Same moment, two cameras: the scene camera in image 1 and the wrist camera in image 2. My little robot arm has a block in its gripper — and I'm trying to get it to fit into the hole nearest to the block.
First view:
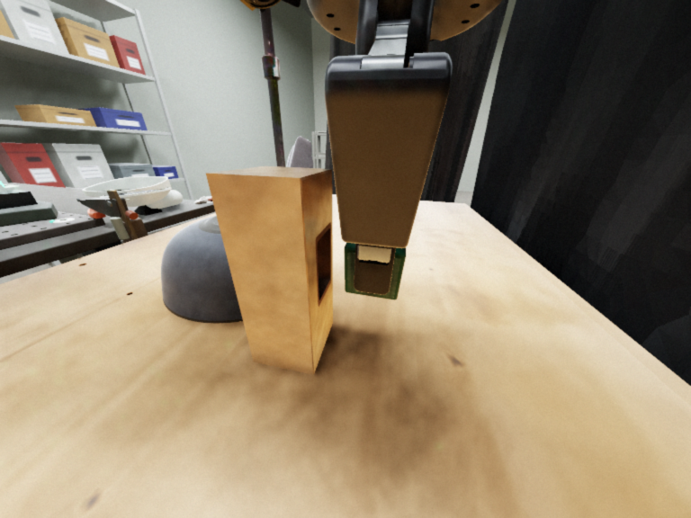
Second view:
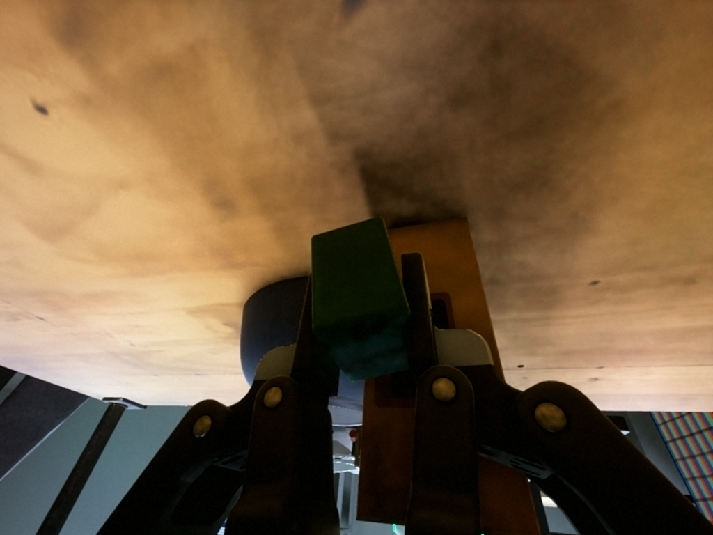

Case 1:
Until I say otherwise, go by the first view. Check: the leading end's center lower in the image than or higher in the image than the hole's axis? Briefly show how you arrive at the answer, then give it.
Leading end at (348, 260), hole at (324, 263)
Gap along the axis ≈ 13.0 mm
Pushed straight in, it lands at (329, 258)
Its miss has a component of 6.2 px toward the top of the picture
Scale that way ≈ 1.49 px/mm
Offset = 6.2 / 1.49 = 4.2 mm
Answer: higher
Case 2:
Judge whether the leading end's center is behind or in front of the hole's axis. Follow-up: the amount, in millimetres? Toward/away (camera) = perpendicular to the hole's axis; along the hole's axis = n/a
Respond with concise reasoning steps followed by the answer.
The first view: leading end at (348, 260), hole at (324, 263)
The second view: leading end at (377, 326), hole at (415, 344)
Let g be the gap along the axis, d the offset away from the first view's camera, and s the offset downward in the first view
s ≈ -4.2 mm
In the first view it looks 15.6 mm out along the axis: 0.97 g + 0.26 d = 15.6
In the second view it looks -11.5 mm across the axis (right is positive): -0.74 d + 0.67 s = -11.5
Solving: g = 12.9 mm, d = 11.7 mm
Answer: 11.7 mm behind
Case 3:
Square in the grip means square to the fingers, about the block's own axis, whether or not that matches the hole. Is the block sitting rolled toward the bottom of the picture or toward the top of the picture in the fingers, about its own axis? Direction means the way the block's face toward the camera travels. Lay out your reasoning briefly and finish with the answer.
Across its leading end, its midline runs from (347, 236) to (348, 280)
Square in the fingers, that would run from (349, 233) to (347, 283)
So it's rolled about 10° toward the bottom of the picture
Answer: down
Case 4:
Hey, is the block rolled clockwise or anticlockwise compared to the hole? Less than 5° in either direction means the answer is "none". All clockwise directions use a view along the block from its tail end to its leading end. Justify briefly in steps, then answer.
Across its leading end, its midline runs from (347, 236) to (348, 280)
Matched to the hole, that would run from (349, 233) to (347, 283)
So it's rolled about 12° anticlockwise
Answer: anticlockwise
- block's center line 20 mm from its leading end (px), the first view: (377, 264)
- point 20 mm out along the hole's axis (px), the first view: (355, 267)
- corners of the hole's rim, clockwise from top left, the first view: (330, 227), (330, 279), (319, 301), (316, 242)
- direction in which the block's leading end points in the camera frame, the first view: [-0.98, -0.13, 0.18]
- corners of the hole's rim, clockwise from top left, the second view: (382, 304), (445, 298), (458, 397), (379, 397)
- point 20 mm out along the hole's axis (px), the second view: (407, 319)
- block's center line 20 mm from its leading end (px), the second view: (364, 296)
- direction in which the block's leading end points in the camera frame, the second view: [0.27, 0.63, 0.73]
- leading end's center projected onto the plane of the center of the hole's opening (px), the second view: (384, 341)
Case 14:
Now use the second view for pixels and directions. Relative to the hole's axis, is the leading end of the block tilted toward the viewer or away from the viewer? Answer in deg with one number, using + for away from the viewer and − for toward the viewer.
0
